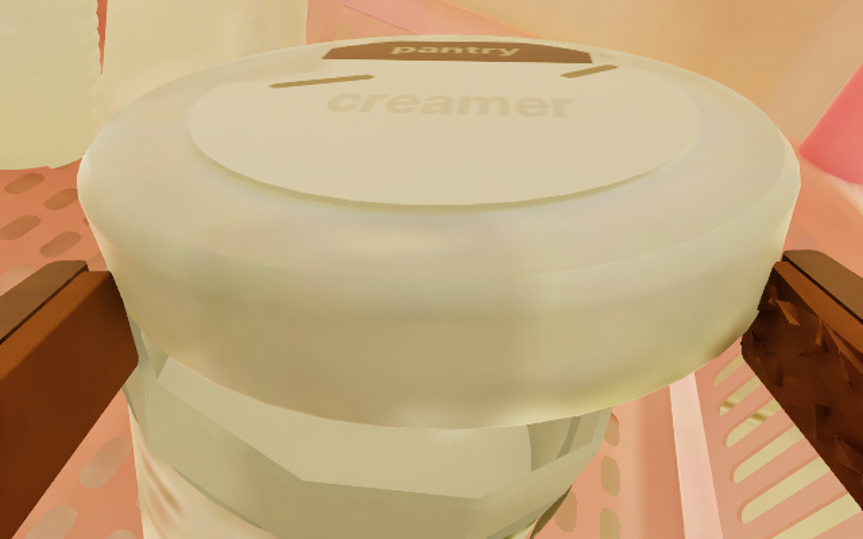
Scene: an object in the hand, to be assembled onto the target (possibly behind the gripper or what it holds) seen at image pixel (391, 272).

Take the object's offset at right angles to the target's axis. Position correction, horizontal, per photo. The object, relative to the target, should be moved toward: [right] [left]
Left
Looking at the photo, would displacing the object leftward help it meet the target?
Yes
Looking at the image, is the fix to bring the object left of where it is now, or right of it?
The fix is to bring it left.
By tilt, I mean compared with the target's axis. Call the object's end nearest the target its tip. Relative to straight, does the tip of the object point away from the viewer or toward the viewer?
toward
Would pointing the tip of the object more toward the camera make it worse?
Yes
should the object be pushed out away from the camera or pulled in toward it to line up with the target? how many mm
pulled in toward the camera, 1.1 mm
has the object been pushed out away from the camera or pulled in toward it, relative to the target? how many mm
pushed out away from the camera, 1.1 mm
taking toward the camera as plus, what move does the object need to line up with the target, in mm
+1.1 mm
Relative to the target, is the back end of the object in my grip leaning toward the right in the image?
No
